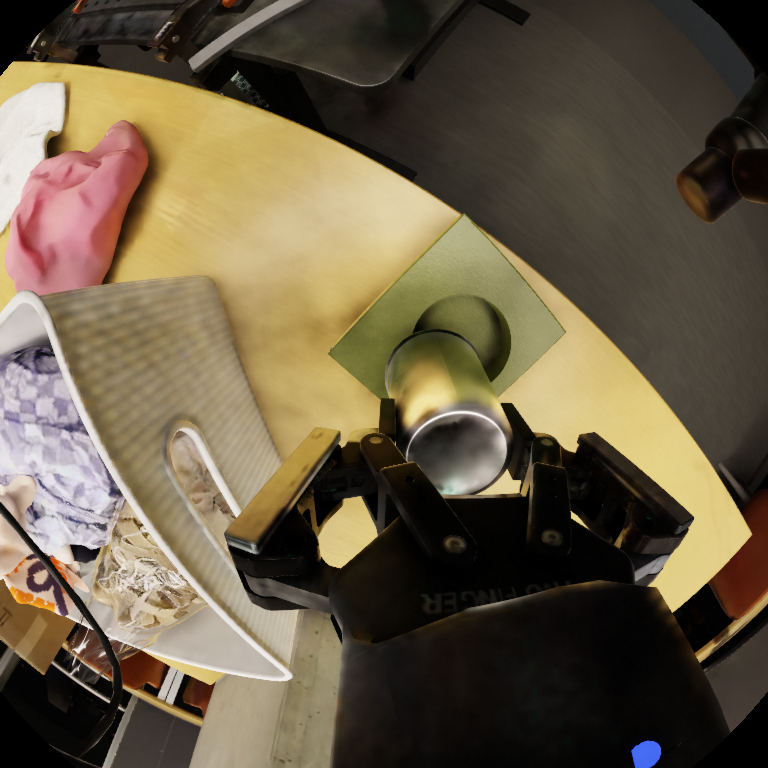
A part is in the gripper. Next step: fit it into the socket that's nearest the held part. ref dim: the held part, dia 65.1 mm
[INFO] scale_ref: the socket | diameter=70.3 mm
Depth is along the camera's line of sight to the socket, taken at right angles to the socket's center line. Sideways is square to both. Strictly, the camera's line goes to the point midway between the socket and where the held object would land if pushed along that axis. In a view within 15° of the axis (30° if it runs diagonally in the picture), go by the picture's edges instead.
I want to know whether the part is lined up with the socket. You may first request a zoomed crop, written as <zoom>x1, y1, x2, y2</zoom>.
<zoom>290, 250, 580, 540</zoom>
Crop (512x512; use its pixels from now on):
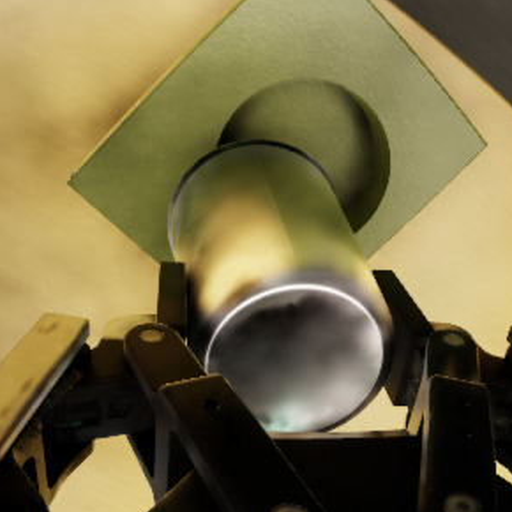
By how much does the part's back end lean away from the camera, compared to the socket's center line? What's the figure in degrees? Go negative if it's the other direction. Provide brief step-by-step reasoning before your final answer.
If it were straight, the part would be seen about 21° from end-on
It's seen about 22° from end-on
Its back end leans 22 - 21 = 1° away from the camera, so its leading end points toward the camera
Answer: +1
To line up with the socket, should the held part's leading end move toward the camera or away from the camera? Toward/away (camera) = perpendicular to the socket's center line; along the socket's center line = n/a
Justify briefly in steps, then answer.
Leading end at (255, 224), socket at (304, 168)
Gap along the axis ≈ 12.8 mm
Pushed straight in, it lands at (251, 213)
Its miss has a component of 15.4 px away from the camera
Scale that way ≈ 2.44 px/mm
Offset = 15.4 / 2.44 = 6.3 mm
Answer: Toward
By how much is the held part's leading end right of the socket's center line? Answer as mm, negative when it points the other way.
-26.2
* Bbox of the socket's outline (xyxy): [213, 77, 390, 253]
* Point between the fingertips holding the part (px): (275, 291)
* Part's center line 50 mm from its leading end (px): (273, 286)
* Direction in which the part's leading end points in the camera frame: [0.03, -0.38, 0.92]
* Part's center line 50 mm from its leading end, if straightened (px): (274, 283)
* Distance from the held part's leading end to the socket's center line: 27.0 mm
